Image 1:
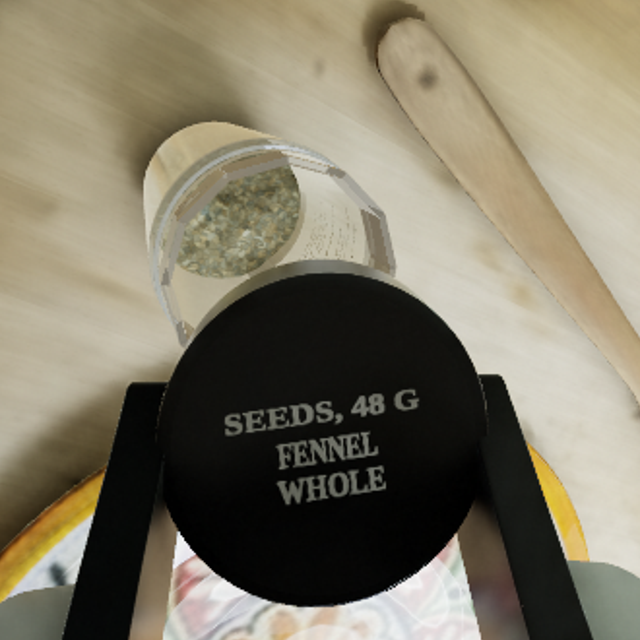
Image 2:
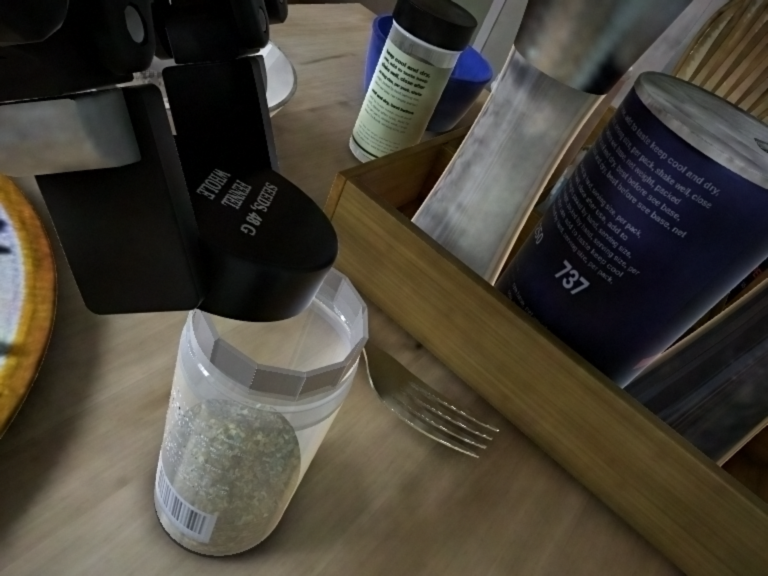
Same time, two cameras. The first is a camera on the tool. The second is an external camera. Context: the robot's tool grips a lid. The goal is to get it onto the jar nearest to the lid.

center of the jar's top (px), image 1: [286, 276]
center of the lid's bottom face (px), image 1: [320, 405]
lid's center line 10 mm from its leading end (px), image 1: [324, 431]
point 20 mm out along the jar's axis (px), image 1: [320, 316]
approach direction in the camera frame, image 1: [-0.32, -0.15, 0.94]
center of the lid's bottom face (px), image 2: [217, 247]
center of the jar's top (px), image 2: [288, 304]
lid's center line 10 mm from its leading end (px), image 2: [235, 210]
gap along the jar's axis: 11.2 mm
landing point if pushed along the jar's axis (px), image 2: [209, 282]
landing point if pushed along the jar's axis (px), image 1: [302, 374]
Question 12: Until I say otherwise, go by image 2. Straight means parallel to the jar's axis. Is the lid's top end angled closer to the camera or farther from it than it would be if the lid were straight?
It's angled farther from the camera.
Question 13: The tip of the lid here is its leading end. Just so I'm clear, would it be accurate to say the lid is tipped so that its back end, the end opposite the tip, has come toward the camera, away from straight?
No
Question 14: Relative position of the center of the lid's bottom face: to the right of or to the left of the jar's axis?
left
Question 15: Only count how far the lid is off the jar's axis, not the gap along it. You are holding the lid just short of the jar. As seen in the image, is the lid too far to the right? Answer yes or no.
No
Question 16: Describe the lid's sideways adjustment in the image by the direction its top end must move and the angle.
Left, 10°
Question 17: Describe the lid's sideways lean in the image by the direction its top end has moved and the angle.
Right, 10°
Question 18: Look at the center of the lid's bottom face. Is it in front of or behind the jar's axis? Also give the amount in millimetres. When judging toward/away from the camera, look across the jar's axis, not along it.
behind, 0.4 mm
